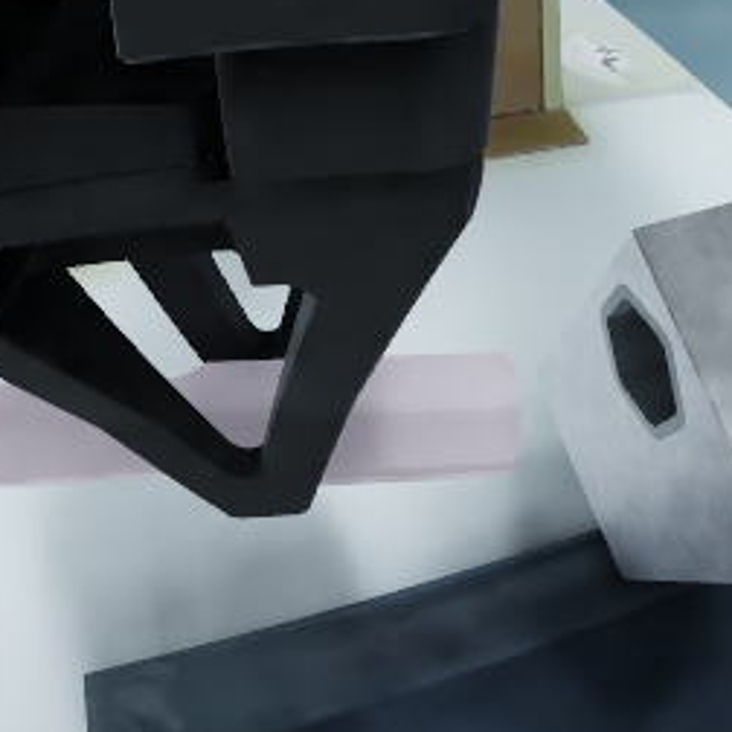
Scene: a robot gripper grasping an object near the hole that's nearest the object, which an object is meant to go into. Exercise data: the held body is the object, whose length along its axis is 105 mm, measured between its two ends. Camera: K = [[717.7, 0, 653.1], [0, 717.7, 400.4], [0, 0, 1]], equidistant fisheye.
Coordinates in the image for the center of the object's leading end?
(512, 415)
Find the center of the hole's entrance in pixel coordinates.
(639, 364)
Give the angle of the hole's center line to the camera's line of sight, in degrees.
67°
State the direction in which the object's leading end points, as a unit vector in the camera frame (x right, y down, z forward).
[0.94, -0.04, 0.35]
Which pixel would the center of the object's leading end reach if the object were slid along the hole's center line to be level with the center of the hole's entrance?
(641, 365)
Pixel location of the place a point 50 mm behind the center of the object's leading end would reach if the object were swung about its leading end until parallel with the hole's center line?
(247, 519)
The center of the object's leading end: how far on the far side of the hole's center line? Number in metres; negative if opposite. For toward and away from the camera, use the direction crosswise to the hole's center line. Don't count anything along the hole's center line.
-0.0006
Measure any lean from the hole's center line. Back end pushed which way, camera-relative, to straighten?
Toward the camera.
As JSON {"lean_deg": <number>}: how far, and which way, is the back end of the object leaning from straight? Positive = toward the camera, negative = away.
{"lean_deg": -2}
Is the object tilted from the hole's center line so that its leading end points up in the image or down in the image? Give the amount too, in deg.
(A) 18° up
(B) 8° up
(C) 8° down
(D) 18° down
D
